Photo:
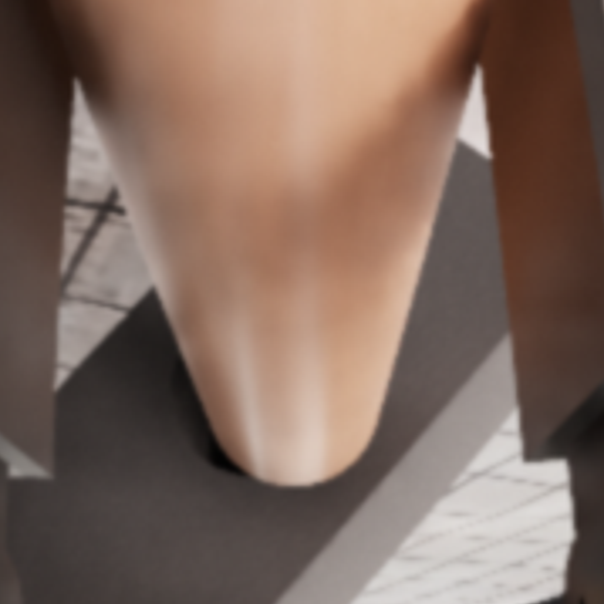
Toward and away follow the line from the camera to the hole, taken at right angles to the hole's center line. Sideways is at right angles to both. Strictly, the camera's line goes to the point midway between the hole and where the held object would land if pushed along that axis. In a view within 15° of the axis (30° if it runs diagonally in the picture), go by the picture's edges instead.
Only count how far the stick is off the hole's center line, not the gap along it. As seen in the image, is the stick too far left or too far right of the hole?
Too far right
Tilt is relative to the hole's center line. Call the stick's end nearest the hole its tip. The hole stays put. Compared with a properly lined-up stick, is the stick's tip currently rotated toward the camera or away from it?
The tip is rotated 11° away from the camera.
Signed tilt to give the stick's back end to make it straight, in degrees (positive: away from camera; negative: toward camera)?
+11°
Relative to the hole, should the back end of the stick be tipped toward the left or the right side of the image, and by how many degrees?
Toward the left side, 5 degrees
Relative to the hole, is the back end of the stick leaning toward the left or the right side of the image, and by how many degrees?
Toward the right side, 5 degrees
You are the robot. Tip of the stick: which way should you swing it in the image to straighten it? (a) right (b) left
a
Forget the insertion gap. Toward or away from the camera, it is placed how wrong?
Too much toward the camera
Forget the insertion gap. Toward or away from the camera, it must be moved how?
Away from the camera
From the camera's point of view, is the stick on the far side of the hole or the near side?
The near side
